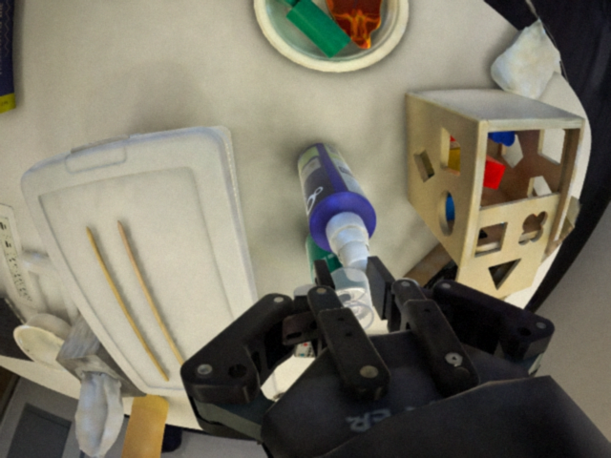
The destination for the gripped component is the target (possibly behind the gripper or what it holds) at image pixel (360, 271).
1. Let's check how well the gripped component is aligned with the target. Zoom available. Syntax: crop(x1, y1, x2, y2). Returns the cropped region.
crop(280, 230, 390, 340)
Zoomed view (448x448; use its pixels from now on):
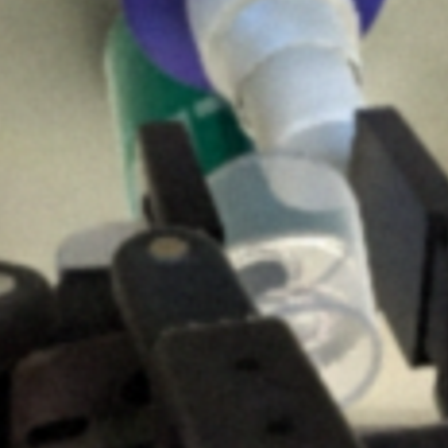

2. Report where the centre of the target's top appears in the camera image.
(326, 168)

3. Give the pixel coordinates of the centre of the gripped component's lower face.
(269, 227)

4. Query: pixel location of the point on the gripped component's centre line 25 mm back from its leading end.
(299, 334)

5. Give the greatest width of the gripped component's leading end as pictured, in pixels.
181 px

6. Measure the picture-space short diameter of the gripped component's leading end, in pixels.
149 px

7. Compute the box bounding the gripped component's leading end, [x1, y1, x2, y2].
[179, 148, 357, 301]

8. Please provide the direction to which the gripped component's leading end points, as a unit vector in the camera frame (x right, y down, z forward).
[-0.03, -0.37, 0.93]

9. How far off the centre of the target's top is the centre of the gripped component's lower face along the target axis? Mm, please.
6.2 mm

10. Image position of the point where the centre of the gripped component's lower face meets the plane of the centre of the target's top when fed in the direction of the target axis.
(261, 198)

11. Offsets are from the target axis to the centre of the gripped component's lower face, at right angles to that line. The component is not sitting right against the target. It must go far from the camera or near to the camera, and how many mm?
Near to the camera, by 1.6 mm.

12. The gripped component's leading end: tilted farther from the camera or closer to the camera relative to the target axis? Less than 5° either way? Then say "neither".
Farther

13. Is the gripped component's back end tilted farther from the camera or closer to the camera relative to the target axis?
Closer
